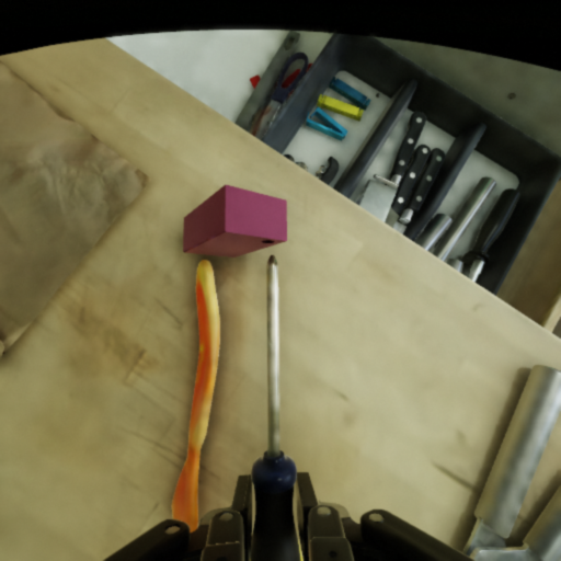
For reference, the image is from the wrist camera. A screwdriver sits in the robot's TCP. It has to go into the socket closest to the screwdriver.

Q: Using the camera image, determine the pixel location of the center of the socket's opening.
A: (268, 241)
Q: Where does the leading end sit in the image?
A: (272, 255)
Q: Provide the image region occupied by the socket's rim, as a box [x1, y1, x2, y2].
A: [261, 240, 274, 243]
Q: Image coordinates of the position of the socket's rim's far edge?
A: (268, 243)
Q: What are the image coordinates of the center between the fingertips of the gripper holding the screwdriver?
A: (273, 495)
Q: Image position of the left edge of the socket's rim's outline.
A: (261, 241)
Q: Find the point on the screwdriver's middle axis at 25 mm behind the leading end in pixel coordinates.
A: (272, 303)
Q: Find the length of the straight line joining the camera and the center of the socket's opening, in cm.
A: 14.9 cm
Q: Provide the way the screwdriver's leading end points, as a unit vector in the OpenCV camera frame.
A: [-0.01, -1.00, 0.09]
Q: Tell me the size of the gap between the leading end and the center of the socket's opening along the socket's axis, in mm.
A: 6.5
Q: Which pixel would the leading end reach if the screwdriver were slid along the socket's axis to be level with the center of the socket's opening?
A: (272, 242)
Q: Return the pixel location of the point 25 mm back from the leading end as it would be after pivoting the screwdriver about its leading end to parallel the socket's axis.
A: (272, 303)
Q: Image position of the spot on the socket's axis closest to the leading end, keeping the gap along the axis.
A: (268, 254)
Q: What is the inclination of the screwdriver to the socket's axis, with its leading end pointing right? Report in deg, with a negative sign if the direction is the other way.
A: -0.2
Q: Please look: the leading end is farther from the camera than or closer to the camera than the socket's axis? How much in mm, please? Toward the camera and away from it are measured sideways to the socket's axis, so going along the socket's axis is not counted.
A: Hard to tell from this view: probably between 7.0 mm closer and 4.0 mm farther. I'd look again from closer, or from another side.
